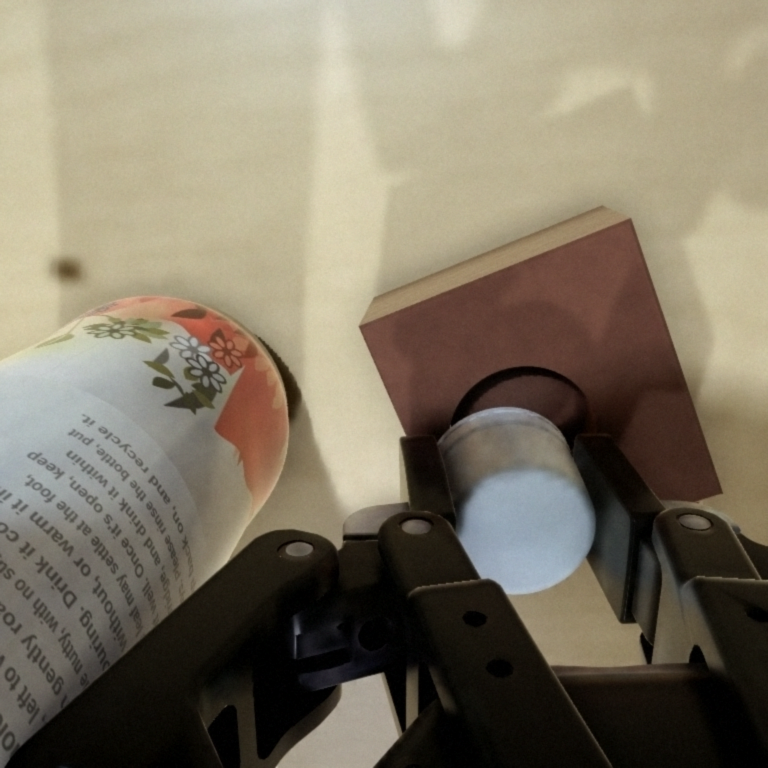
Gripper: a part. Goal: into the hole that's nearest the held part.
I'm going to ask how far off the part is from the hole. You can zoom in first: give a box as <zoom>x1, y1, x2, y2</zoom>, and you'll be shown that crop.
<zoom>320, 230, 680, 590</zoom>
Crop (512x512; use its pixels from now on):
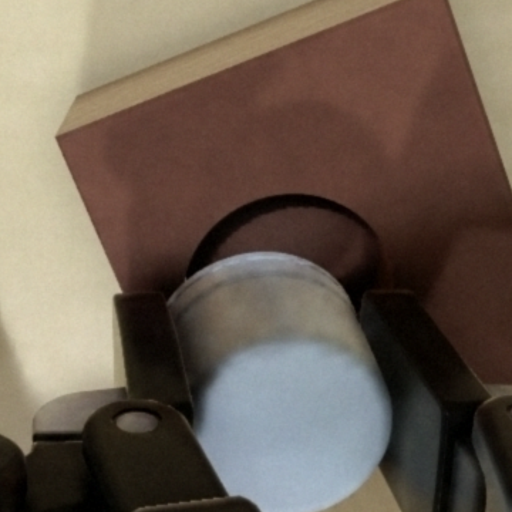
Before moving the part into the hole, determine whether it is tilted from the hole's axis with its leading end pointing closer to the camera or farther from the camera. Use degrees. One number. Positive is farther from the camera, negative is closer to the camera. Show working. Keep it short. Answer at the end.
Leading end at (253, 342)
20 mm back along its center line: (277, 414)
If it were straight, that would be at (261, 400)
The difference has a component of 16.7 px farther from the camera
At about 6.69 px/mm, that's 16.7 / 6.69 = 2.5 mm
Its rear end leans asin(2.5 / 20) = 7° that way, so its leading end points closer to the camera
Answer: -7
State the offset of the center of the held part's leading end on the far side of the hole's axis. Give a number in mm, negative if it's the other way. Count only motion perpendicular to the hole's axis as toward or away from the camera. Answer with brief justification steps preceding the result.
Leading end at (253, 342), hole at (287, 291)
Gap along the axis ≈ 6.9 mm
Pushed straight in, it lands at (251, 325)
Its miss has a component of 27.8 px farther from the camera
Scale that way ≈ 5.93 px/mm
Offset = 27.8 / 5.93 = 4.7 mm
Answer: 4.7
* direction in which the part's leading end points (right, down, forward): [-0.03, -0.39, 0.92]
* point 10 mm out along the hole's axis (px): (292, 315)
